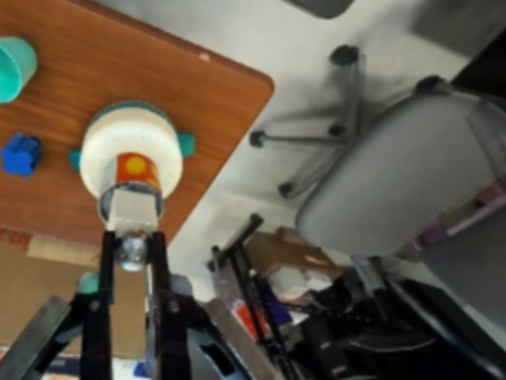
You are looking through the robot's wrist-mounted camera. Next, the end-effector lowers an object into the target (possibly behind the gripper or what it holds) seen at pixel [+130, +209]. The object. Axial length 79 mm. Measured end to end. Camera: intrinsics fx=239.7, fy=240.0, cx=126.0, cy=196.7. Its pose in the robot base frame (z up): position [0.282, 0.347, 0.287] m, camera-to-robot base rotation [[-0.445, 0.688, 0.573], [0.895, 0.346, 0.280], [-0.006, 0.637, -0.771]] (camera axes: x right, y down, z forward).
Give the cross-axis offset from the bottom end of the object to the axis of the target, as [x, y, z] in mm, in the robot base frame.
[10.3, 5.4, 0.0]

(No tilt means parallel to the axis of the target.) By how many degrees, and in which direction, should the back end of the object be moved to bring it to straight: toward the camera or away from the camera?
21°, away from the camera

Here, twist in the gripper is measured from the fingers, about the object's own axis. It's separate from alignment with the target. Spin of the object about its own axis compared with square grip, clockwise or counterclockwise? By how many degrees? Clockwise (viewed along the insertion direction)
clockwise, 10°

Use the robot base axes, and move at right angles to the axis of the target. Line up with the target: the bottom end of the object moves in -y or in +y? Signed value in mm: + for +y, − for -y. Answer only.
5

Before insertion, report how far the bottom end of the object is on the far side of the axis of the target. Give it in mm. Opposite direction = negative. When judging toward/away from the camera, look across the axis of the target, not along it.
-12

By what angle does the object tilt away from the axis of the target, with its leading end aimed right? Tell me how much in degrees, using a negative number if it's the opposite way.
-1

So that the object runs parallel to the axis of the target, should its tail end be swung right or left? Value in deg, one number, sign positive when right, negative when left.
-1

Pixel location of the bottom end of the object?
(130, 210)

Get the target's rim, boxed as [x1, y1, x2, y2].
[100, 185, 160, 229]

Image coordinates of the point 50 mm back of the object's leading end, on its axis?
(132, 237)

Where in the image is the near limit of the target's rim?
(130, 185)

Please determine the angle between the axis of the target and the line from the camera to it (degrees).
42°

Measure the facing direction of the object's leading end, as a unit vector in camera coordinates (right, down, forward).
[-0.01, -0.33, 0.95]

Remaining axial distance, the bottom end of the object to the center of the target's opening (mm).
14 mm

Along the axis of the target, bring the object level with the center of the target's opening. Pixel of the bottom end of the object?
(130, 200)
